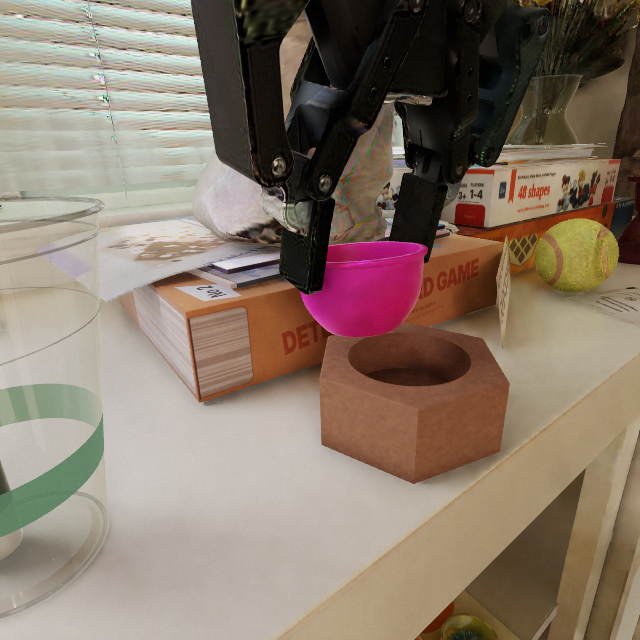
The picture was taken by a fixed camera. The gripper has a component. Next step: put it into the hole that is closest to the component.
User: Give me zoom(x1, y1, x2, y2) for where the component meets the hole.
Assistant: zoom(210, 110, 600, 500)
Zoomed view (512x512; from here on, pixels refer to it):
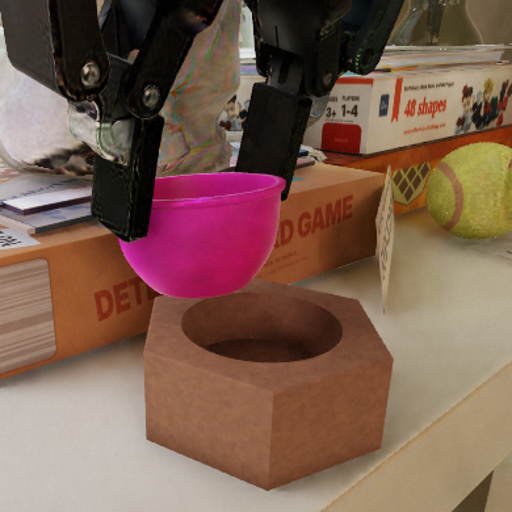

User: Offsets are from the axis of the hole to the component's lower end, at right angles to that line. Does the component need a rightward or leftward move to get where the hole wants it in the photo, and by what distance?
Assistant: Rightward, 21.2 mm

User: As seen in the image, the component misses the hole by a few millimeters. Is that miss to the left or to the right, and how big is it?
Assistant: To the left, 21.2 mm

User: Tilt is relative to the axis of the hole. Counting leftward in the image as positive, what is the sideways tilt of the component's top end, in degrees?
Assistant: 4°

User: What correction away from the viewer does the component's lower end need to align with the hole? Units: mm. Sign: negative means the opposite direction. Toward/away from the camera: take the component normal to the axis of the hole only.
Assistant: -0.7

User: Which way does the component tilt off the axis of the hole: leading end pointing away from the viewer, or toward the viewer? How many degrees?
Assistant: Toward, 4 degrees

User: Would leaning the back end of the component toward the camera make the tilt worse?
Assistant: No
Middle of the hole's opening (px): (259,323)
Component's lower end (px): (200,283)
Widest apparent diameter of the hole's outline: 163 px
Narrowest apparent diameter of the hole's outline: 70 px

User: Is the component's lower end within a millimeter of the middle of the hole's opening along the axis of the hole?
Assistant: No
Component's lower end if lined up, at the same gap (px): (261,285)
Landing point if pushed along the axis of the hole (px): (199,319)
